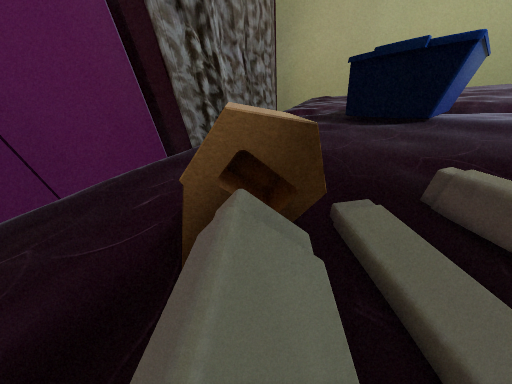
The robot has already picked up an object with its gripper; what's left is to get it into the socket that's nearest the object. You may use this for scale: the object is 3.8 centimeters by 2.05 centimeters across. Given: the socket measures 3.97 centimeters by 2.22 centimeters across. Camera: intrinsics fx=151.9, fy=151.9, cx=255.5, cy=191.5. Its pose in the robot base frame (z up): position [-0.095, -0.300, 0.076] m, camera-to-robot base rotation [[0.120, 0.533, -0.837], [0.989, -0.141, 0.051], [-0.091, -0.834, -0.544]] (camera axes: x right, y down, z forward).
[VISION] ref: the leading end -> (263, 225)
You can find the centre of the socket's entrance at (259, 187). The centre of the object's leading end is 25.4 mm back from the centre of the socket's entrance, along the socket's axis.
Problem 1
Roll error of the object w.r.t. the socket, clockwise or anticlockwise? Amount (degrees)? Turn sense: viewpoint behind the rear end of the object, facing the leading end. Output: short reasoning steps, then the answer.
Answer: Across its leading end, its midline runs from (225, 201) to (294, 244)
Matched to the socket, that would run from (225, 201) to (294, 244)
So it's rolled about 0°
=> 0°

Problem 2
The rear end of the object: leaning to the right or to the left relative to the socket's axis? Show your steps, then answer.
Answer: Leading end at (263, 225)
30 mm back along its center line: (259, 333)
If it were straight, that would be at (287, 329)
The difference has a component of 29.2 px to the left
At about 4.79 px/mm, that's 29.2 / 4.79 = 6.1 mm
Its rear end leans asin(6.1 / 30) = 12° that way, so its leading end points to the right
=> left

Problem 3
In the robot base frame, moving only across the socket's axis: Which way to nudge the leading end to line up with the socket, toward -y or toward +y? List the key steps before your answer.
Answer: Move to the right ≈ 2.2 mm, along [0.00, 0.99, 0.12]
Move further from the camera ≈ -0.4 mm, along [0.00, 0.12, -0.99]
y: 2.2 × 0.99 + -0.4 × 0.12 = 2.1 mm
=> +y

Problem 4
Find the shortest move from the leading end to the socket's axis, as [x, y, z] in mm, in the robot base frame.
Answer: [0.0, 2.1, 0.7]

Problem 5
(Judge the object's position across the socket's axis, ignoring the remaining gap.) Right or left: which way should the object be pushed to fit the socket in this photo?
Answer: It should be pushed to the right.

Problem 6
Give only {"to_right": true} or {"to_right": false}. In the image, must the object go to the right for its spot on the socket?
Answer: {"to_right": true}

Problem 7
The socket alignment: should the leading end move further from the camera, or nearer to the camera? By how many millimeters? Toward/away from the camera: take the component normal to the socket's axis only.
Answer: 0.4 mm nearer

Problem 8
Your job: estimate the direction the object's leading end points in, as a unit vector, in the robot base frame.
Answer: [-0.98, 0.20, 0.06]

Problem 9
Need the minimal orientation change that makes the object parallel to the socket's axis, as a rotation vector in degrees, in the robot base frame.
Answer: [0, -3, 11]

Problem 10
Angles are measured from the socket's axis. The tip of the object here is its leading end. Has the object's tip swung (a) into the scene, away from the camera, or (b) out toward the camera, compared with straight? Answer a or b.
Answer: b

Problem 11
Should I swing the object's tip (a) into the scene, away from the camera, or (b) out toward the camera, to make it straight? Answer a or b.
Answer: a
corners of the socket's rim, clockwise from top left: (241, 146), (300, 191), (273, 217), (213, 183)
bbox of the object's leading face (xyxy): [213, 186, 311, 252]
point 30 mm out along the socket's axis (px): (272, 232)
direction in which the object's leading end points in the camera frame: [0.07, -0.60, 0.80]
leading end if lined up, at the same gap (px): (269, 222)
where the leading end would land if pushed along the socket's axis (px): (255, 189)
